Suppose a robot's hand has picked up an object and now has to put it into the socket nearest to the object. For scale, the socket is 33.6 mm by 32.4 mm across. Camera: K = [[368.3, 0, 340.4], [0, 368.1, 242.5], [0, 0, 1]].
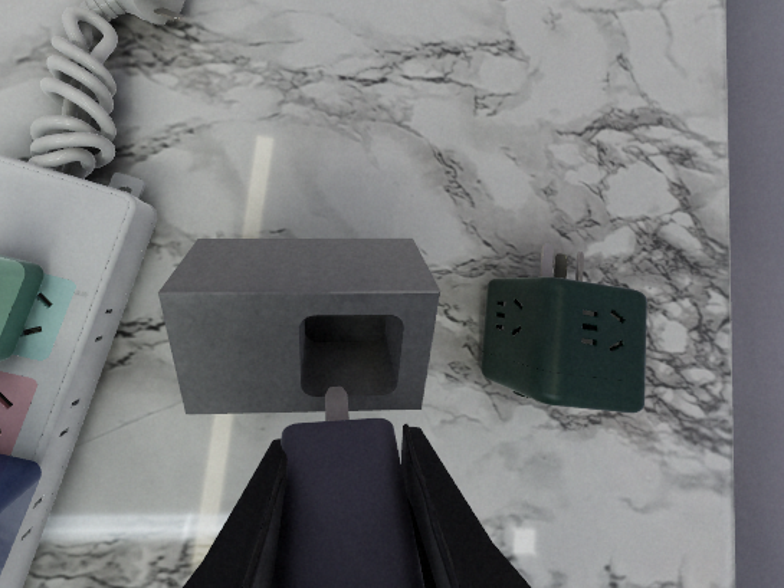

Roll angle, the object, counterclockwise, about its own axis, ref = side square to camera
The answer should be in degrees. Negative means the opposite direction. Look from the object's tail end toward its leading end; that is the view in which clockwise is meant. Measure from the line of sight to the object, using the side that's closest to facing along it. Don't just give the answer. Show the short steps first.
Across its leading end, its midline runs from [327, 403] to [345, 401]
Square to the camera, that would run from [327, 403] to [345, 401]
So it's rolled about 0°
=> 0
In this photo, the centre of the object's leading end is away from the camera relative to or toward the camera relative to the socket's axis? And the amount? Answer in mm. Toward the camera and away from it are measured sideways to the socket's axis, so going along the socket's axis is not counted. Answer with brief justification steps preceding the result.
Leading end at [336, 402], socket at [350, 358]
Gap along the axis ≈ 11.6 mm
Pushed straight in, it lands at [335, 373]
Its miss has a component of 14.5 px away from the camera
Scale that way ≈ 2.35 px/mm
Offset = 14.5 / 2.35 = 6.2 mm
=> Away, 6.2 mm
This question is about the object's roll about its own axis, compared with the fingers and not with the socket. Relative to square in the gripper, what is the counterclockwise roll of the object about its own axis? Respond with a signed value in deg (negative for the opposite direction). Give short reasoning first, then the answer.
Across its leading end, its midline runs from [327, 403] to [345, 401]
Square in the fingers, that would run from [327, 402] to [345, 401]
So it's rolled about 1° counterclockwise
=> 1
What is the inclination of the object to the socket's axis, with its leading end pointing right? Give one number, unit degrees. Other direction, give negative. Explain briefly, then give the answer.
Leading end at [336, 402]
30 mm back along its center line: [342, 515]
If it were straight, that would be at [340, 511]
The difference has a component of 1.0 px right
At about 4.41 px/mm, that's 1.0 / 4.41 = 0.2 mm
Its tail end leans asin(0.2 / 30) = 0° that way
=> 0
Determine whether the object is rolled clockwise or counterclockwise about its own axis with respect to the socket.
Counterclockwise
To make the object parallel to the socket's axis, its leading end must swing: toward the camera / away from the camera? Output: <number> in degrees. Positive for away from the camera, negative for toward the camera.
4
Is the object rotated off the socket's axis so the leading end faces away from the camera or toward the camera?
Toward
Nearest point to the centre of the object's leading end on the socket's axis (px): [353, 386]
